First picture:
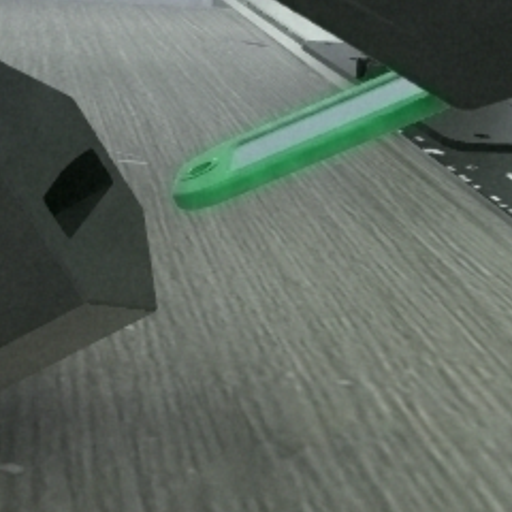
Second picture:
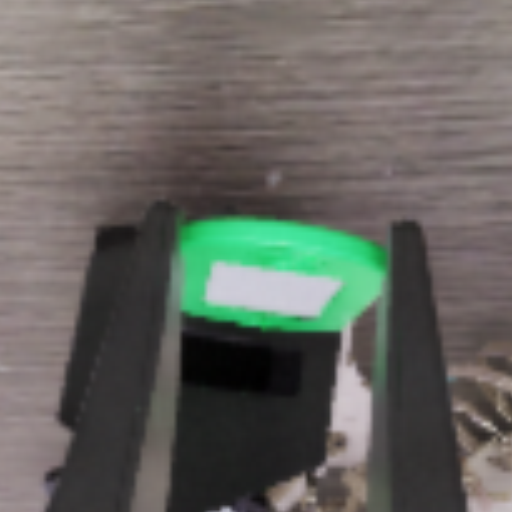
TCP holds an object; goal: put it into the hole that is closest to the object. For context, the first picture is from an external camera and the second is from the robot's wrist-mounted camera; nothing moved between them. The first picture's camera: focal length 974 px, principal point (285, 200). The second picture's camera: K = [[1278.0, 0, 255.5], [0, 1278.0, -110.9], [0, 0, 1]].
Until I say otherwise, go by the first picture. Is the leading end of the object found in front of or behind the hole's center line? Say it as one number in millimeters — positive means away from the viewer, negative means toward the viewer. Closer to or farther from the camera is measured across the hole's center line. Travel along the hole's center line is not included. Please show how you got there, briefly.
Leading end at (176, 189), hole at (80, 187)
Gap along the axis ≈ 13.1 mm
Pushed straight in, it lands at (96, 232)
Its miss has a component of 8.1 px toward the viewer
Scale that way ≈ 2.67 px/mm
Offset = 8.1 / 2.67 = 3.0 mm
So: -3.0
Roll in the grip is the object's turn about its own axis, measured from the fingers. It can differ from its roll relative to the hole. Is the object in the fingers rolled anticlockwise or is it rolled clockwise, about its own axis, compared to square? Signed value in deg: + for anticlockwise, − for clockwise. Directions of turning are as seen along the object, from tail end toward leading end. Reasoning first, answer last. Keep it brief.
Across its leading end, its midline runs from (172, 180) to (180, 198)
Square in the fingers, that would run from (172, 180) to (181, 197)
So it's rolled about 2° clockwise
So: -2
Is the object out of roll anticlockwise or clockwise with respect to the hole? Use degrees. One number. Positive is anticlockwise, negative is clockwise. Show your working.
Across its leading end, its midline runs from (172, 180) to (180, 198)
Matched to the hole, that would run from (172, 179) to (180, 198)
So it's rolled about 2° anticlockwise
So: 2
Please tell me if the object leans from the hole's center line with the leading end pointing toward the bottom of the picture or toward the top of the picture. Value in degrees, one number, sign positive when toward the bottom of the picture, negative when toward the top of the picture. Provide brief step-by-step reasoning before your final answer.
Leading end at (176, 189)
30 mm back along its center line: (382, 102)
If it were straight, that would be at (373, 83)
The difference has a component of 22.0 px toward the bottom of the picture
At about 7.65 px/mm, that's 22.0 / 7.65 = 2.9 mm
Its tail end leans asin(2.9 / 30) = 6° that way, so its leading end points toward the top of the picture
So: -6
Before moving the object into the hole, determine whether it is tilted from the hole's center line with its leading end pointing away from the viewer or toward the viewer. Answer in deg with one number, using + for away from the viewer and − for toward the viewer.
-5
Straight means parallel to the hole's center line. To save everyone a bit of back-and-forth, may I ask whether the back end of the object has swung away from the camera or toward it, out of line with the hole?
Away
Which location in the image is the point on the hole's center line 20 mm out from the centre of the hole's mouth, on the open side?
(201, 120)
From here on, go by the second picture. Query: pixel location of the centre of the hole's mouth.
(206, 358)
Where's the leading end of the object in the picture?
(254, 316)
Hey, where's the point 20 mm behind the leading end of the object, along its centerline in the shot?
(267, 289)
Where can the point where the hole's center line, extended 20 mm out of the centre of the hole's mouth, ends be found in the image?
(220, 359)
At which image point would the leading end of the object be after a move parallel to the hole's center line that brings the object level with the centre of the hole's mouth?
(242, 318)
